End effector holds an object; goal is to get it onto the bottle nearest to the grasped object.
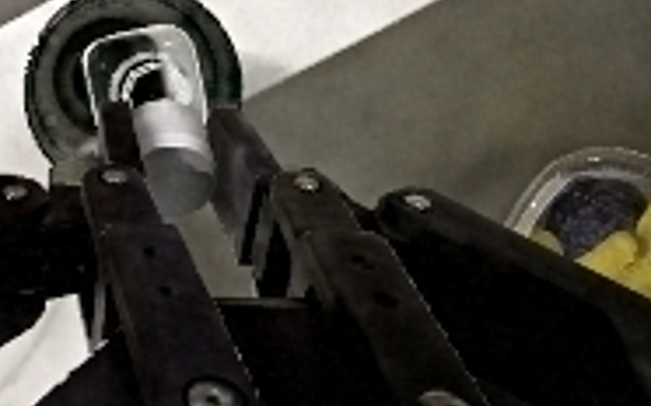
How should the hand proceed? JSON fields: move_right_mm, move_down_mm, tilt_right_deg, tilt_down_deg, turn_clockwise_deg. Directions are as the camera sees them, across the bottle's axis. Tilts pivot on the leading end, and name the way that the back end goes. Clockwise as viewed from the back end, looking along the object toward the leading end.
{"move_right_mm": 1.0, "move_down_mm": -9.2, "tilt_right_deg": -1, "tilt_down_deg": -30, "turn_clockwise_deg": 0}
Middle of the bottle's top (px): (156, 95)
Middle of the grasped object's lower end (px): (160, 135)
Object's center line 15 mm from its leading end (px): (168, 174)
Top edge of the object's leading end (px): (164, 98)

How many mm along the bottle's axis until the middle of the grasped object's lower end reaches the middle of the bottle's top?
Hard to tell from nearly end-on: probably 4 to 24 mm. A look from the side would help.
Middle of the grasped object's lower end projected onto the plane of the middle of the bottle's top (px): (152, 128)
